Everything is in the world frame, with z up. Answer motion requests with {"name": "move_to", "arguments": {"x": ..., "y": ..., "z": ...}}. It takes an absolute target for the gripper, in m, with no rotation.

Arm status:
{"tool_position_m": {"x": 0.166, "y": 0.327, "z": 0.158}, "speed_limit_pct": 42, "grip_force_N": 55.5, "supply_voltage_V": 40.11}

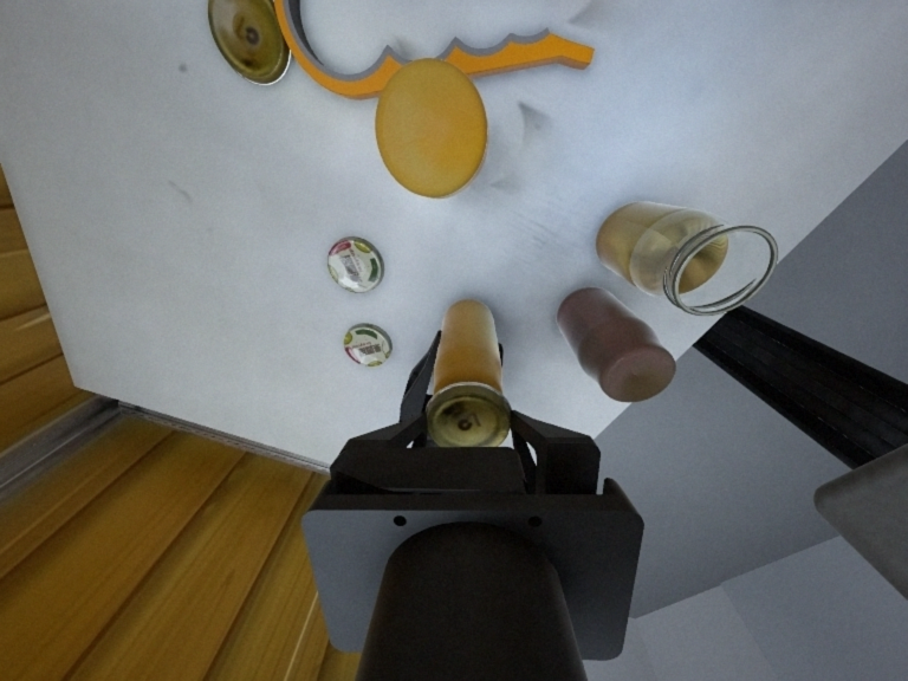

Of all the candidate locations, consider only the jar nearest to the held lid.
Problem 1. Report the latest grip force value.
55.5 N
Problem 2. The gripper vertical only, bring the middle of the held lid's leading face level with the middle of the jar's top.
{"name": "move_to", "arguments": {"x": 0.166, "y": 0.327, "z": 0.143}}
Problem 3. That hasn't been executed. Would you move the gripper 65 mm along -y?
{"name": "move_to", "arguments": {"x": 0.166, "y": 0.262, "z": 0.158}}
